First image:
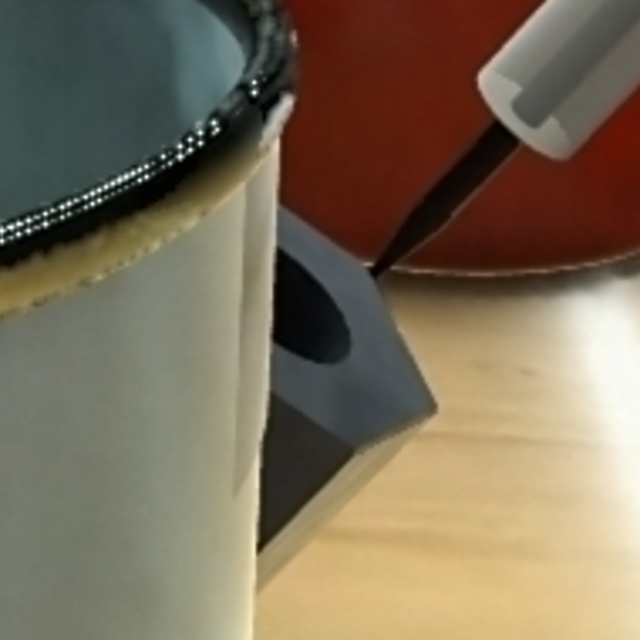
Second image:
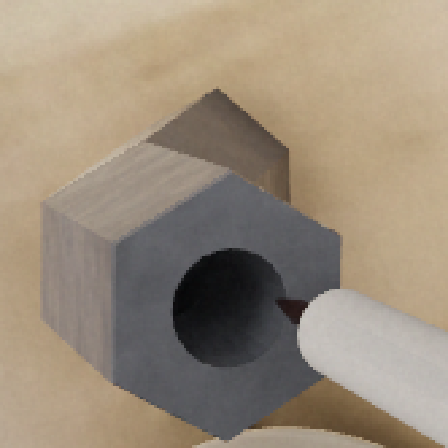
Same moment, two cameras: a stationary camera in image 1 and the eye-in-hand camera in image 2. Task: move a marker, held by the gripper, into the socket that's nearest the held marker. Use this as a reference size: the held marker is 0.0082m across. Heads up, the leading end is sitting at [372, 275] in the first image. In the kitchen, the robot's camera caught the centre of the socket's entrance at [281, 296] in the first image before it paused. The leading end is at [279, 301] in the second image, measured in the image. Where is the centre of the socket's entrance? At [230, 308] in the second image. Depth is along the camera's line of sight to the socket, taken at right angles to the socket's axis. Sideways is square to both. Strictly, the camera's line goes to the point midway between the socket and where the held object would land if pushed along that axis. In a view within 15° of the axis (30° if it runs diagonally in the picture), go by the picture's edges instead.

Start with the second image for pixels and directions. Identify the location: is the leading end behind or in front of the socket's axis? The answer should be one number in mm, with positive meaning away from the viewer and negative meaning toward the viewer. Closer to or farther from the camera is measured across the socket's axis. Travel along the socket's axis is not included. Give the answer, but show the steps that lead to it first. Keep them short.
The second image: leading end at [279, 301], socket at [230, 308]
The first image: leading end at [372, 275], socket at [281, 296]
Let g be the gap along the axis, d the offset away from the second image's camera, and s the offset downward in the second image
s ≈ -3.0 mm
In the second image it looks 3.9 mm out along the axis: 0.36 g + 0.93 d + 0.02 s = 3.9
In the first image it looks 5.3 mm out along the axis: 0.9 g - 0.28 d - 0.32 s = 5.3
Solving: g = 5.5 mm, d = 2.1 mm
=> 2.1
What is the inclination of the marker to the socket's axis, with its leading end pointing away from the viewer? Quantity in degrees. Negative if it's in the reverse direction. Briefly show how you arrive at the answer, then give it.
Leading end at [279, 301]
30 mm back along its center line: [402, 364]
If it were straight, that would be at [401, 365]
The difference has a component of 0.3 px away from the viewer
At about 10.62 px/mm, that's 0.3 / 10.62 = 0.0 mm
Its rear end leans asin(0.0 / 30) = 0° that way
=> 0
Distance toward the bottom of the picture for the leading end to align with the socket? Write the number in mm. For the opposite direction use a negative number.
3.0
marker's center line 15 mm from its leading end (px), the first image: [514, 125]
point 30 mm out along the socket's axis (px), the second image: [339, 371]
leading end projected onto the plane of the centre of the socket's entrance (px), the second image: [261, 292]
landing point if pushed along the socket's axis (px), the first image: [322, 328]
